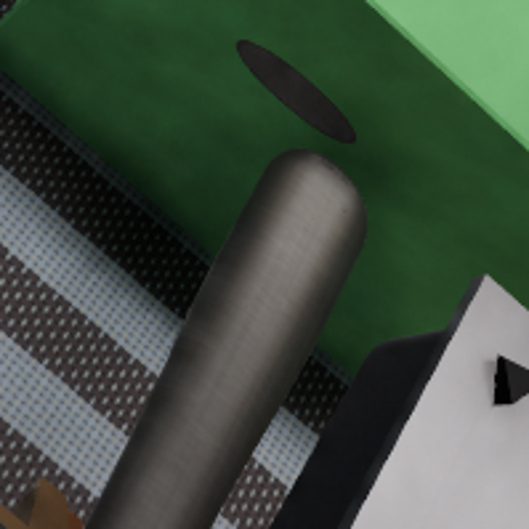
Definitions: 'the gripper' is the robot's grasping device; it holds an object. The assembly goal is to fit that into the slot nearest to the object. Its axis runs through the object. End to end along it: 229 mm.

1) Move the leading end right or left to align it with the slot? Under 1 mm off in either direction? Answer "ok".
Left
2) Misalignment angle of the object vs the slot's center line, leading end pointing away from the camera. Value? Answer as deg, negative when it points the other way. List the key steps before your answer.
If it were straight, the object would be seen about 61° from end-on
It's seen about 51° from end-on
Its back end leans 61 - 51 = 10° closer to the camera, so its leading end points farther from the camera
=> 10
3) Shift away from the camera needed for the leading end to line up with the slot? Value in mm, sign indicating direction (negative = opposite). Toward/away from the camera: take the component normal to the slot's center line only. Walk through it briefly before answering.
Leading end at (335, 168), slot at (295, 92)
Gap along the axis ≈ 3.7 mm
Pushed straight in, it lands at (346, 150)
Its miss has a component of 20.3 px farther from the camera
Scale that way ≈ 3.17 px/mm
Offset = 20.3 / 3.17 = 6.4 mm
=> -6.4
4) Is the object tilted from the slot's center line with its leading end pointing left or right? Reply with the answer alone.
Left
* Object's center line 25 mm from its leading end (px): (270, 289)
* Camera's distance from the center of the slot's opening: 21.6 cm
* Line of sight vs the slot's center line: 60 degrees
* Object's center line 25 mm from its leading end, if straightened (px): (256, 297)
